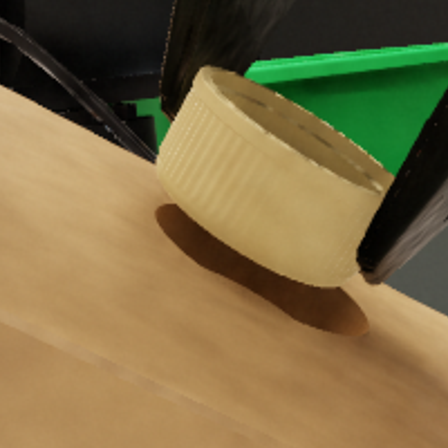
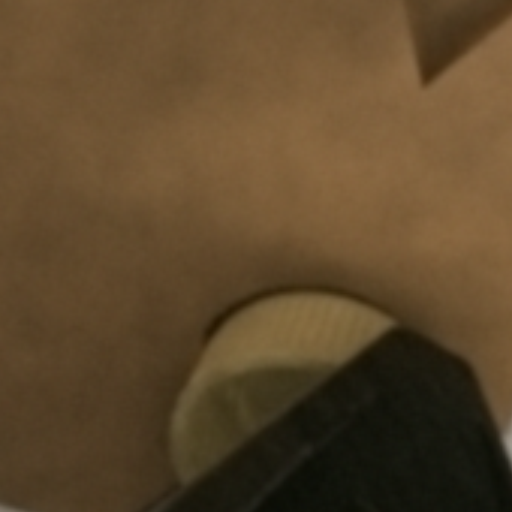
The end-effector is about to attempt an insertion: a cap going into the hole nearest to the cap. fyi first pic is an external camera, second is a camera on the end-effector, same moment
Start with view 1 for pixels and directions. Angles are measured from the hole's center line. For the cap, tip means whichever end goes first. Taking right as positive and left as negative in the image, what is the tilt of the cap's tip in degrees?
-3°
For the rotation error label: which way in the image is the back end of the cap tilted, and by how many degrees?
Right, 3°
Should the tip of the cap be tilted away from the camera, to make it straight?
No
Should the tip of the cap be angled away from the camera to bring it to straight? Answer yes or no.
no
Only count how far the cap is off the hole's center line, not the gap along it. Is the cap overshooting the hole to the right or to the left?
left
